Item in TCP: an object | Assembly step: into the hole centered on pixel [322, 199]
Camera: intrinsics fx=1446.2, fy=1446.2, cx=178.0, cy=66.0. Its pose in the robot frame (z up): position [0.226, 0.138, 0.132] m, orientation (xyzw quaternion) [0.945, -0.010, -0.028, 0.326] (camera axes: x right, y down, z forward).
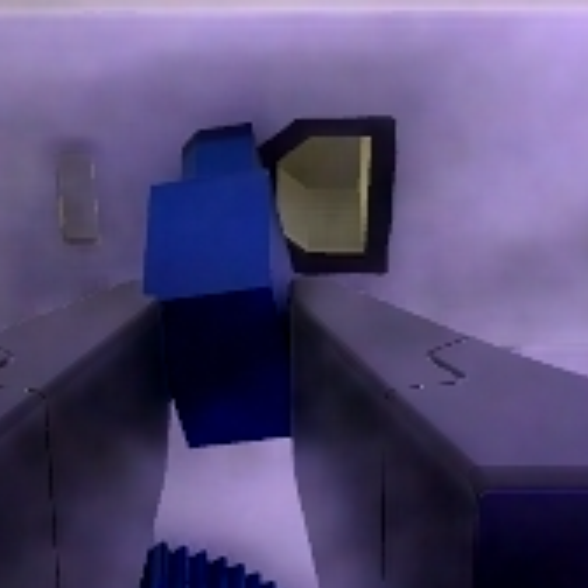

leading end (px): (229, 185)
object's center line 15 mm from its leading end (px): (228, 283)
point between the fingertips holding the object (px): (244, 312)
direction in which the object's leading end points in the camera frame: [0.03, -0.59, 0.80]
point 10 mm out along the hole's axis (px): (325, 264)
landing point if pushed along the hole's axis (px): (229, 178)

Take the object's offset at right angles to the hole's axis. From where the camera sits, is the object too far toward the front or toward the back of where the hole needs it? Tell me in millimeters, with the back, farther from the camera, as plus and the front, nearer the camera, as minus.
-3 mm

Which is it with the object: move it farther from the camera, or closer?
Move it farther from the camera, 3 mm.

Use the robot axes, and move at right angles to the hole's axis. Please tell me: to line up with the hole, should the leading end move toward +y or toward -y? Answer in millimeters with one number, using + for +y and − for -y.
-3

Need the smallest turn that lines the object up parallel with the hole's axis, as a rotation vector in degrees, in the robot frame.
[2, -1, 0]

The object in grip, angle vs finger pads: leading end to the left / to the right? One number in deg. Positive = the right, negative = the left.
0

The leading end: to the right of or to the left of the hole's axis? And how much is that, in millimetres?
left, 10 mm

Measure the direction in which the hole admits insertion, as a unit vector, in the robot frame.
[0.00, 0.00, -1.00]

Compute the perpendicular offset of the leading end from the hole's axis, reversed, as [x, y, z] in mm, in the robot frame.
[10.2, -3.0, 0.0]
